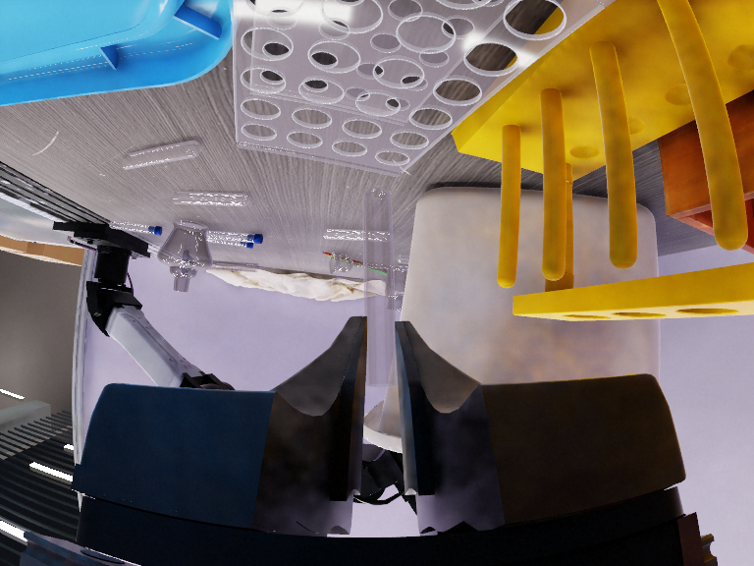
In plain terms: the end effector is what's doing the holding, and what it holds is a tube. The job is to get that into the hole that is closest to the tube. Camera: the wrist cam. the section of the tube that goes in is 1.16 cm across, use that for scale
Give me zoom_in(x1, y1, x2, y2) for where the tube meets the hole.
zoom_in(280, 110, 440, 270)
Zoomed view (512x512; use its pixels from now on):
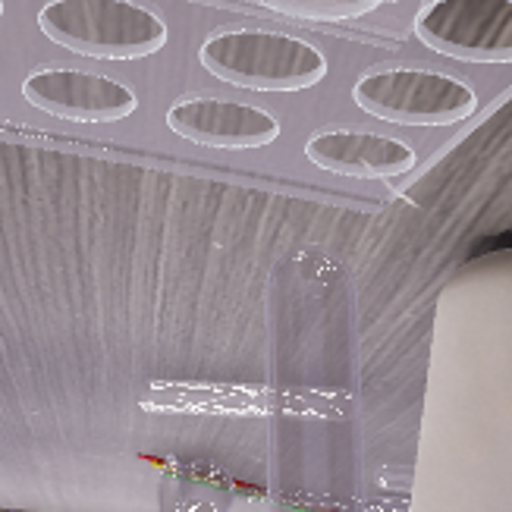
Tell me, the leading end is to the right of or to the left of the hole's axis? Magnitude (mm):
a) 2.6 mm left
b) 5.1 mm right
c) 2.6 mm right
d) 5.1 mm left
d
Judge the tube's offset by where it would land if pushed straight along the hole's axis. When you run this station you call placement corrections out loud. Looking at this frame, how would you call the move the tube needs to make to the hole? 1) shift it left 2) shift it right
2
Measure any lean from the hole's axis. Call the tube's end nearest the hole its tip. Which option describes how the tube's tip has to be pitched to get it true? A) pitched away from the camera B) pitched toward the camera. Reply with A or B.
B
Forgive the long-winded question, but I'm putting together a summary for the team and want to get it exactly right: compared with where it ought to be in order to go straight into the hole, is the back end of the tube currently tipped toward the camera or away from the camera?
Toward
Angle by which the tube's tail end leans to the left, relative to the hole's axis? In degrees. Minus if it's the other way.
-7
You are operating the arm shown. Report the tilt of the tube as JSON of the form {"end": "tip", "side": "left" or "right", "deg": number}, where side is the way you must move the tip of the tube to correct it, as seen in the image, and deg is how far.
{"end": "tip", "side": "right", "deg": 7}
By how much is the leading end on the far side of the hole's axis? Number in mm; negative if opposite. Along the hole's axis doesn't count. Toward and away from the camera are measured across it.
-0.5
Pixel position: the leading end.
(310, 247)
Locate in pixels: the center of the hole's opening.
(360, 156)
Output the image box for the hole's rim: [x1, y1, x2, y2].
[308, 133, 412, 176]
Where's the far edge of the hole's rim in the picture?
(357, 176)
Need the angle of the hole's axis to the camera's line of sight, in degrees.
66 degrees
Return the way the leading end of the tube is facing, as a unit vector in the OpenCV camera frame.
[-0.02, -0.99, 0.15]
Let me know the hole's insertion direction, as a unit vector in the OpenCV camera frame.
[0.10, -0.99, 0.10]
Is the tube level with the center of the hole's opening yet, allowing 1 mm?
no
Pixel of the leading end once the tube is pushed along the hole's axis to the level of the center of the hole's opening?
(321, 150)
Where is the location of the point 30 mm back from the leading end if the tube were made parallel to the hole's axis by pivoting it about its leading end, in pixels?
(285, 478)
